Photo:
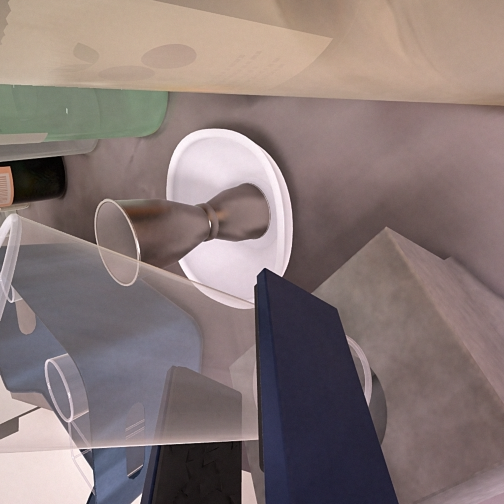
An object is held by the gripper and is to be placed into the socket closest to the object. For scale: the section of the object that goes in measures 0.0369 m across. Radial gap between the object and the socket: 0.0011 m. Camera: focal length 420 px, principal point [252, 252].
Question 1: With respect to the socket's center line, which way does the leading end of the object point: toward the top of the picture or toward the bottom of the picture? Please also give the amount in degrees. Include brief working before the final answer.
Leading end at [330, 383]
50 mm back along its center line: [206, 362]
If it were straight, that would be at [207, 358]
The difference has a component of 4.2 px toward the bottom of the picture
At about 3.86 px/mm, that's 4.2 / 3.86 = 1.1 mm
Its tail end leans asin(1.1 / 50) = 1° that way, so its leading end points toward the top of the picture
Answer: 1° up

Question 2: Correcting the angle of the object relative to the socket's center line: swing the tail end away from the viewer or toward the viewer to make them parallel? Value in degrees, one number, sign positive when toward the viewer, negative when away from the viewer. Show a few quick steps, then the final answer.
Leading end at [330, 383]
50 mm back along its center line: [206, 362]
If it were straight, that would be at [207, 358]
The difference has a component of 0.5 px away from the viewer
At about 2.02 px/mm, that's 0.5 / 2.02 = 0.2 mm
Its tail end leans asin(0.2 / 50) = 0° that way
Answer: 0
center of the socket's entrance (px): [337, 410]
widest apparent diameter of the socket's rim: 122 px
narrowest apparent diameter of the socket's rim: 90 px
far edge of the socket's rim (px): [297, 402]
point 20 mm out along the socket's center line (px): [296, 404]
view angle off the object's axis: 41°
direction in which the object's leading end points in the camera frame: [0.77, 0.29, 0.57]
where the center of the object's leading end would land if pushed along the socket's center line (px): [345, 386]
